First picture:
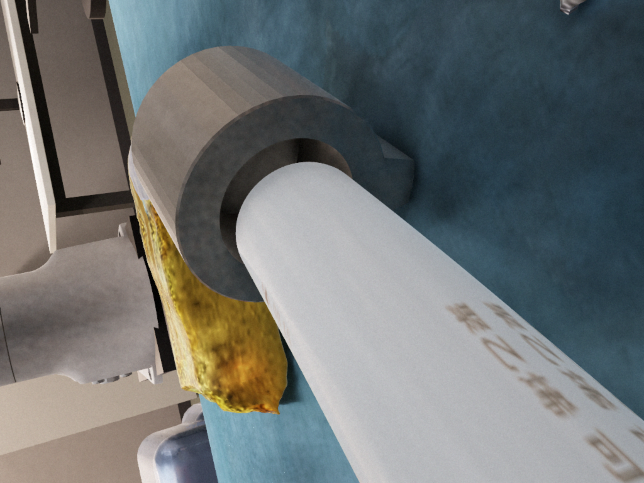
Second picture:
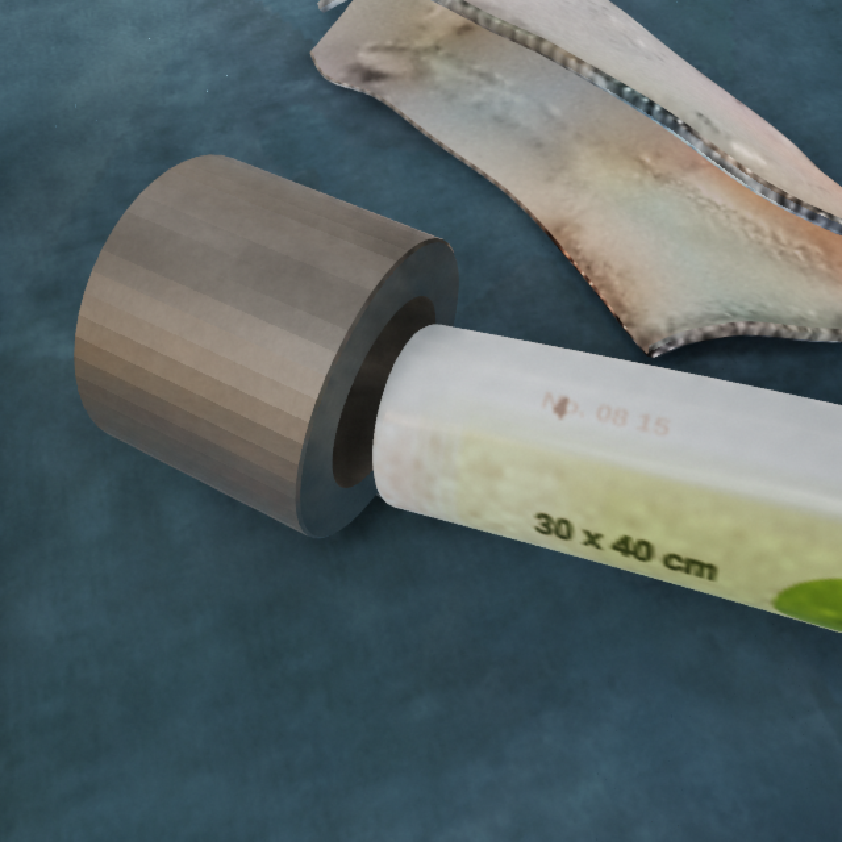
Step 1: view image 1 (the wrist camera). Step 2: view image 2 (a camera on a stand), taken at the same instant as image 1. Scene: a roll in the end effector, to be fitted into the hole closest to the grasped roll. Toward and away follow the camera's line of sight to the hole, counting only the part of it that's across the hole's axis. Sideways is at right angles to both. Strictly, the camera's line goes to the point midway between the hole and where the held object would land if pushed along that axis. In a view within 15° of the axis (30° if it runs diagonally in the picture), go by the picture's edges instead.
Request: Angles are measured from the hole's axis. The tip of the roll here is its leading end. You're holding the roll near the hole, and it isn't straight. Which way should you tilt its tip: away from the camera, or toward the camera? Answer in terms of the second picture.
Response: toward
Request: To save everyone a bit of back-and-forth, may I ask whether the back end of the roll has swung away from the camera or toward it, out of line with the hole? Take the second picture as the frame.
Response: Toward
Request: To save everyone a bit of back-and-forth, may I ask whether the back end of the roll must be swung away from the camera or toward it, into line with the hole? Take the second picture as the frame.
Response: Away
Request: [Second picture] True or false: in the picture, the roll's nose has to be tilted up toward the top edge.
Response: True
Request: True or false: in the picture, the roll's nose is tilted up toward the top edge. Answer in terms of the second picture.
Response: False
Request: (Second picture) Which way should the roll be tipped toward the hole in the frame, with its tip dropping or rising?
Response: rising
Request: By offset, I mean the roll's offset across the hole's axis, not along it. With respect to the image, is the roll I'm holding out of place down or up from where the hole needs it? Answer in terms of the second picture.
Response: down
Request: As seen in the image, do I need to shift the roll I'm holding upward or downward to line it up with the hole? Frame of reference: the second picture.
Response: upward
